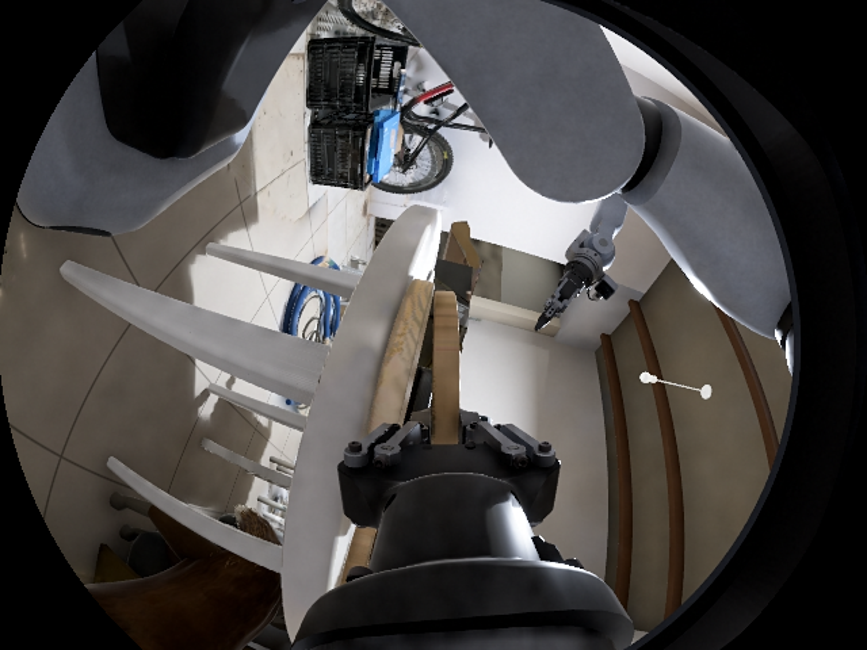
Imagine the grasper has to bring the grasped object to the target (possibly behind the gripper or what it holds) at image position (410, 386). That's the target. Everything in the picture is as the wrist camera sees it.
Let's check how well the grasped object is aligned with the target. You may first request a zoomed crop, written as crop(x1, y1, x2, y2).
crop(180, 240, 580, 640)
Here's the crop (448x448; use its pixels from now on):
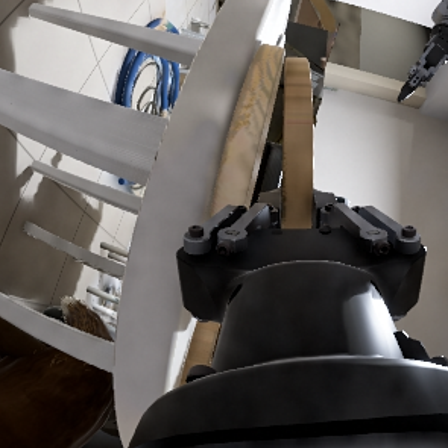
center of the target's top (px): [258, 164]
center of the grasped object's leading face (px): [282, 171]
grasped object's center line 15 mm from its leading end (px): [299, 171]
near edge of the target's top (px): [254, 162]
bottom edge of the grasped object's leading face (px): [280, 279]
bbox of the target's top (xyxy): [229, 49, 285, 278]
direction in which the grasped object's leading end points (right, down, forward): [-1.00, -0.02, 0.01]
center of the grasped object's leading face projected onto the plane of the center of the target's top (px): [258, 165]
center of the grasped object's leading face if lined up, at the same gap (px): [283, 170]
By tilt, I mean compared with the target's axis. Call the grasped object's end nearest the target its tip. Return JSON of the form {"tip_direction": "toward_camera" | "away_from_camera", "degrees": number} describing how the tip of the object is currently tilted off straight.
{"tip_direction": "away_from_camera", "degrees": 3}
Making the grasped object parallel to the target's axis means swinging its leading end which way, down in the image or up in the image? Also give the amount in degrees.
up, 12°
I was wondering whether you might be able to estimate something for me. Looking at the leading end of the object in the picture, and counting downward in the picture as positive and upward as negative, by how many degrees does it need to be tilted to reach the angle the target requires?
-12°
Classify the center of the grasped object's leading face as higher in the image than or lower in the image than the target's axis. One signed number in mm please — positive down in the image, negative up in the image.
1.5
